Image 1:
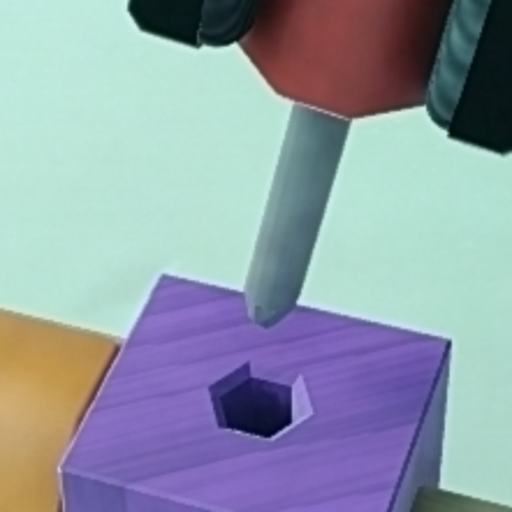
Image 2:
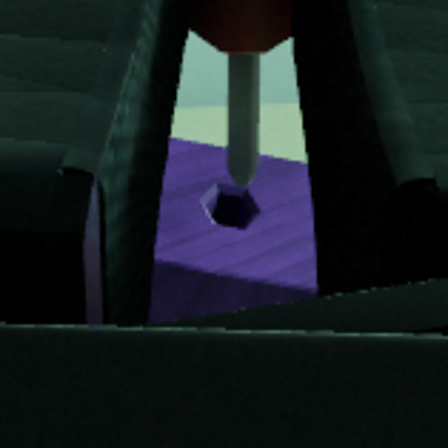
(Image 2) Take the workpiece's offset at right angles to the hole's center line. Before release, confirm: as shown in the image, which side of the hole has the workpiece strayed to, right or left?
Right
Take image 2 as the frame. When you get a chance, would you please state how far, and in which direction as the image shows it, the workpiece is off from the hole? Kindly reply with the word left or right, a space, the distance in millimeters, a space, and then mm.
right 1 mm
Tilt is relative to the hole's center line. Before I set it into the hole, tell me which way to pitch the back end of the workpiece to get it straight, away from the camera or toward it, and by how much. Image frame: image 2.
Away from the camera by 6°
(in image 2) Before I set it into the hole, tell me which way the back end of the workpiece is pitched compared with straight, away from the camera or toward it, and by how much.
Toward the camera by 6°
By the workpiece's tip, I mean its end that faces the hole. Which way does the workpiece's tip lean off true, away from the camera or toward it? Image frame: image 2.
Away
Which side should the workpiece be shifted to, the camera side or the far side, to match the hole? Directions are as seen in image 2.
The far side, 2 mm.
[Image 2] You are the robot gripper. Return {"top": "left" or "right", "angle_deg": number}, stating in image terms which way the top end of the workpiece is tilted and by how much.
{"top": "left", "angle_deg": 10}
